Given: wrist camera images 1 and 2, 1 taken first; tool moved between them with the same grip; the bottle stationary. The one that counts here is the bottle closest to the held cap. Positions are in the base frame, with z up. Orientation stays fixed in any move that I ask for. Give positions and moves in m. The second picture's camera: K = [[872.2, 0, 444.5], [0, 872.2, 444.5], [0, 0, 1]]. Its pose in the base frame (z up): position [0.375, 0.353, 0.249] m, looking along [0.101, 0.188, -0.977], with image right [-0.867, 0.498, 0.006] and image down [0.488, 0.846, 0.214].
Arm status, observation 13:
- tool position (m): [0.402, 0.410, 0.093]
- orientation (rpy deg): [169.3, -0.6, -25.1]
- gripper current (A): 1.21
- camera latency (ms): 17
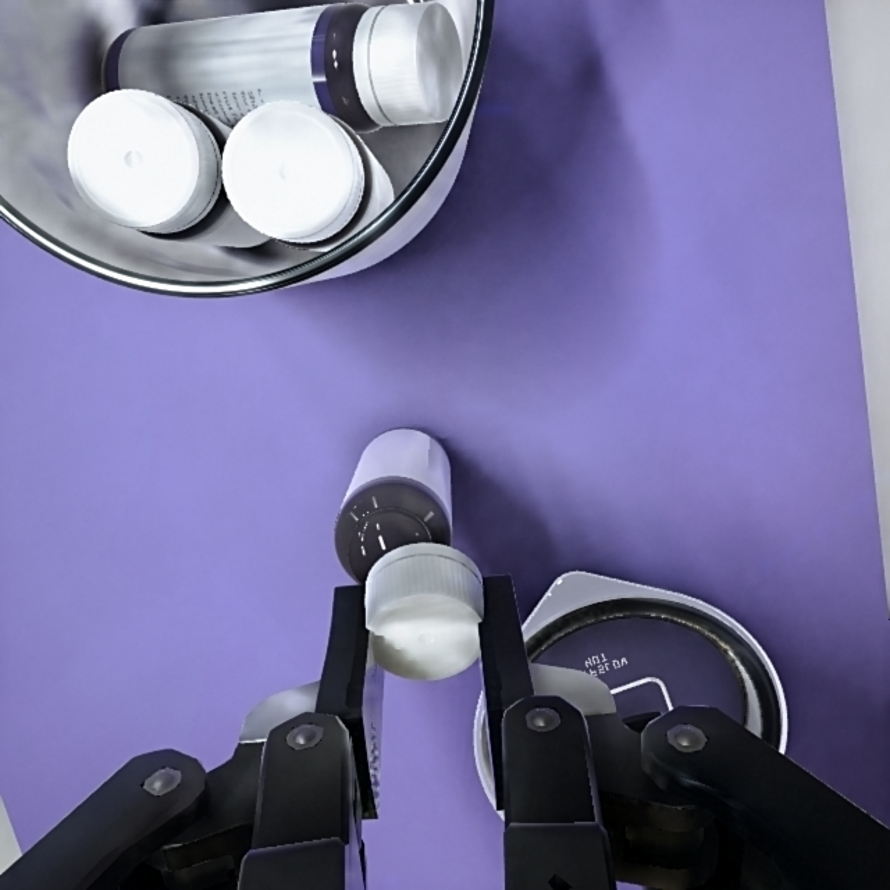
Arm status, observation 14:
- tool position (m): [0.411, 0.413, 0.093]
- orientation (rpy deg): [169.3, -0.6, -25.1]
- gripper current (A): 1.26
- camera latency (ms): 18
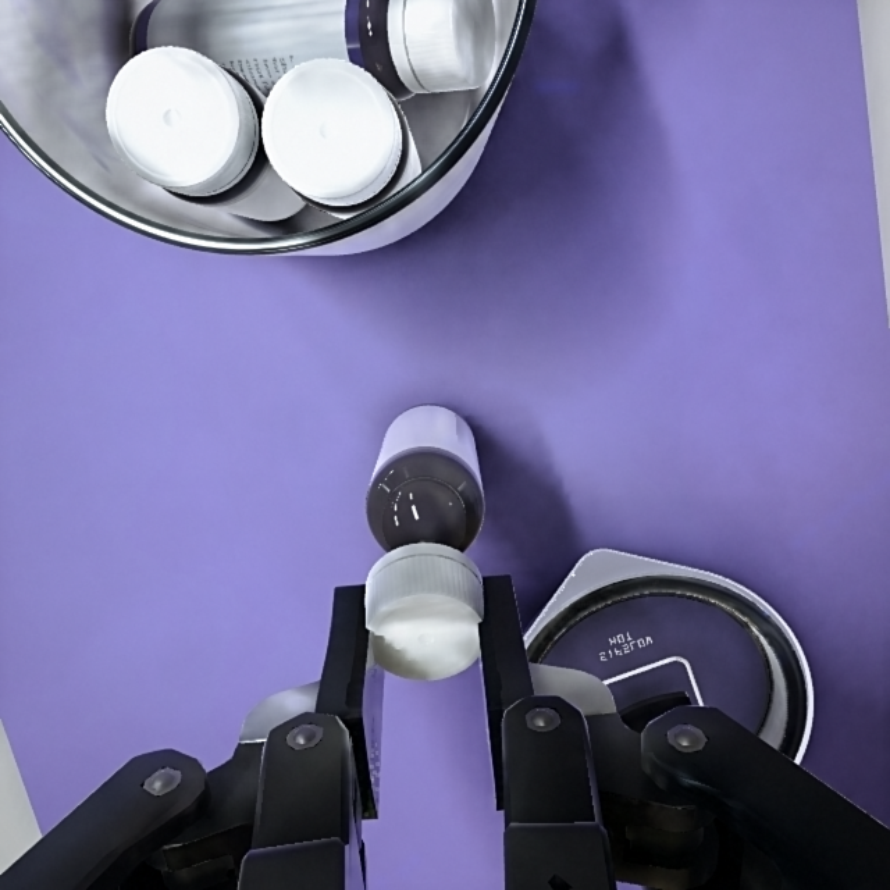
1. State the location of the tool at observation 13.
[0.402, 0.410, 0.093]
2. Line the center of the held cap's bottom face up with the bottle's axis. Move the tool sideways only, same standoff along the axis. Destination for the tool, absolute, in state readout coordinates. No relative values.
[0.406, 0.404, 0.093]
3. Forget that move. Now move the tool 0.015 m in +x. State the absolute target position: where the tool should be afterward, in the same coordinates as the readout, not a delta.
[0.426, 0.413, 0.093]
